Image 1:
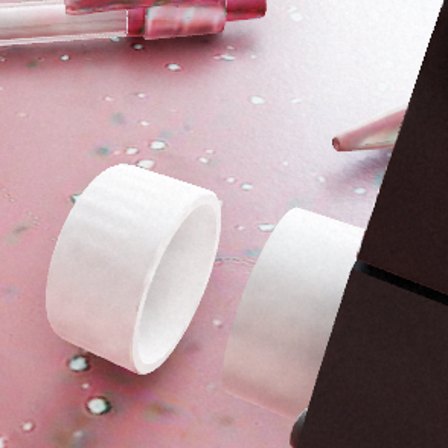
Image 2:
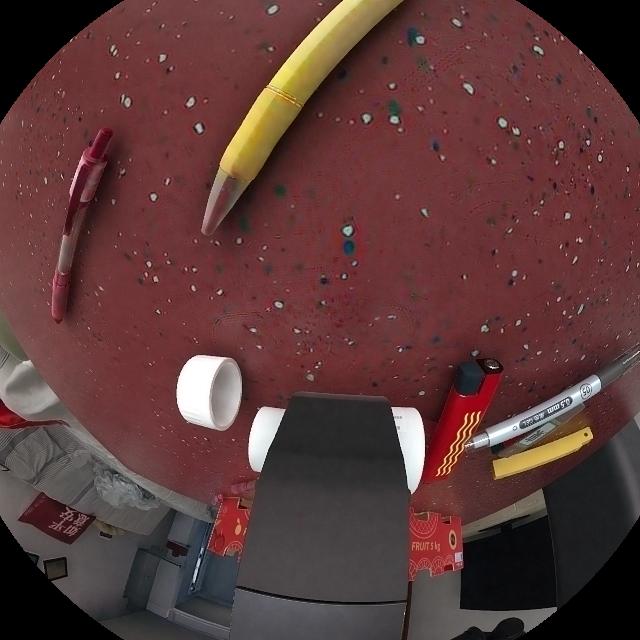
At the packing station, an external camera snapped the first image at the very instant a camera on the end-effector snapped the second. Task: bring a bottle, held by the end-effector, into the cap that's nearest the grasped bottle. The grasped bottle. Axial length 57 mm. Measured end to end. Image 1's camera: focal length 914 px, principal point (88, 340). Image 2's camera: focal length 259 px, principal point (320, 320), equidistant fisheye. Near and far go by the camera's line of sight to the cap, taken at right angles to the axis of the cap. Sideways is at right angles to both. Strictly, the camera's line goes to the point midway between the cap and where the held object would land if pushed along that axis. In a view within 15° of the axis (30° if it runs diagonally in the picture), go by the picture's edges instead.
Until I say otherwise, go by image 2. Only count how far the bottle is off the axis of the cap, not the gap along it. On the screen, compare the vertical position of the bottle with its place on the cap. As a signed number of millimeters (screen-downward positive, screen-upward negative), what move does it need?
-15.4 mm

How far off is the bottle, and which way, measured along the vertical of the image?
15.4 mm toward the bottom

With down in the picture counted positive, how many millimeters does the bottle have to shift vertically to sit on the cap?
-15.4 mm
